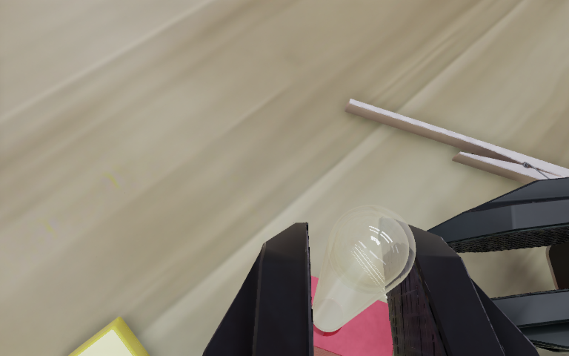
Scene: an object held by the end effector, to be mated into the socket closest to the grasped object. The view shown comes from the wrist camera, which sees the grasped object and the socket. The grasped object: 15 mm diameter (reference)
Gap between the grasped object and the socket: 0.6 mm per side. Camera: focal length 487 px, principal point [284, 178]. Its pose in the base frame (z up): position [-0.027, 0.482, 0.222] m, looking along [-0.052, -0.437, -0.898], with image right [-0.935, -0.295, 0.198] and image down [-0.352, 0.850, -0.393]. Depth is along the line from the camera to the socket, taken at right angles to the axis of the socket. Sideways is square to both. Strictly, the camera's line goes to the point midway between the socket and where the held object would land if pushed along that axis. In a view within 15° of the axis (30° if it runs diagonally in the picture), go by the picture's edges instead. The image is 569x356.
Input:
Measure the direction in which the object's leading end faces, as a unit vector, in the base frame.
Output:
[-0.20, -0.14, -0.97]

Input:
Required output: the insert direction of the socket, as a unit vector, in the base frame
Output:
[0.00, 0.00, -1.00]

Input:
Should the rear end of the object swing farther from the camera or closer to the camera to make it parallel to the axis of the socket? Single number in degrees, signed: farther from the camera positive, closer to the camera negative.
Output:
14

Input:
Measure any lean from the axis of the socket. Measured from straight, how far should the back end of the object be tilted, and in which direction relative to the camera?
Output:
14°, away from the camera

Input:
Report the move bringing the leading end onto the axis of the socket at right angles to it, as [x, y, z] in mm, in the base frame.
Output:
[-0.4, 0.6, 0.0]
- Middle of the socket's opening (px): [325, 317]
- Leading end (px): [328, 314]
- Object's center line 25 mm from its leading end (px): [331, 309]
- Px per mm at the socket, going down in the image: 2.4
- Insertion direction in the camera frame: [-0.20, 0.39, 0.90]
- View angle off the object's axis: 5°
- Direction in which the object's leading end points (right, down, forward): [0.04, 0.33, 0.94]
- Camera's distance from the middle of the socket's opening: 22.4 cm
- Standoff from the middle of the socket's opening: 4.4 mm
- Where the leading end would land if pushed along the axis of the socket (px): [325, 315]
